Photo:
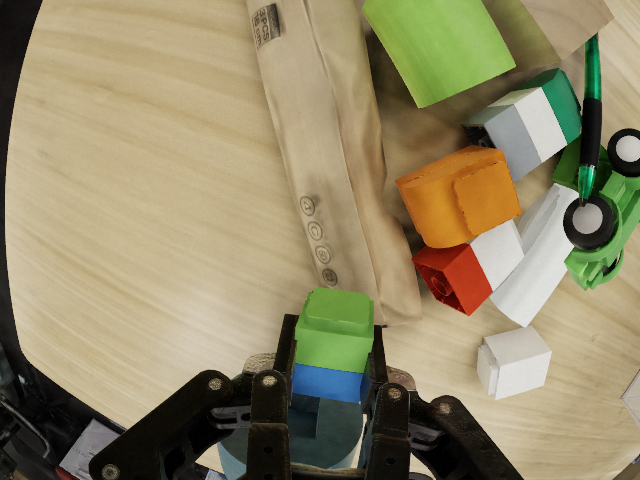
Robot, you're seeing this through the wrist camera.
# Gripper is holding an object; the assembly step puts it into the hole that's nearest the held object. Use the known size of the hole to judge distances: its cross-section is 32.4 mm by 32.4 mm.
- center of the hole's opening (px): (288, 411)
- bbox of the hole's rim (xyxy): [251, 386, 320, 438]
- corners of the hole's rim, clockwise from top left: (263, 386), (320, 393), (316, 438), (251, 429)
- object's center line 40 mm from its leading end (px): (338, 309)
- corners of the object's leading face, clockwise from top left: (304, 352), (362, 360), (359, 403), (291, 392)
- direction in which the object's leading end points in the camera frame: [-0.08, 0.94, 0.33]
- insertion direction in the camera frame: [-0.09, 0.94, 0.33]
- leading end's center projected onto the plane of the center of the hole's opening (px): (324, 406)
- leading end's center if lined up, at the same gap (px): (289, 381)
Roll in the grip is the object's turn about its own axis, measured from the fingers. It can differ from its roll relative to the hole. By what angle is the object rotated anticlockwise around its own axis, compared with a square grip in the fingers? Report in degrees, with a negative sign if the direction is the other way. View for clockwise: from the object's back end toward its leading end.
-5
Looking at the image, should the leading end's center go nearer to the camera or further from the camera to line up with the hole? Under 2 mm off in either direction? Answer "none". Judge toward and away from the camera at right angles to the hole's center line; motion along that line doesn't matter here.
nearer
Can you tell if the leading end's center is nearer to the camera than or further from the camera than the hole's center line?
further
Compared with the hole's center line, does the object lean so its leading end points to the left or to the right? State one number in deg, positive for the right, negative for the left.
1
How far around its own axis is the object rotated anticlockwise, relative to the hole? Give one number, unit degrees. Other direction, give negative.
-5
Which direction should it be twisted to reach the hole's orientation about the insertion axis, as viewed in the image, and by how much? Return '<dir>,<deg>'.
counterclockwise,5
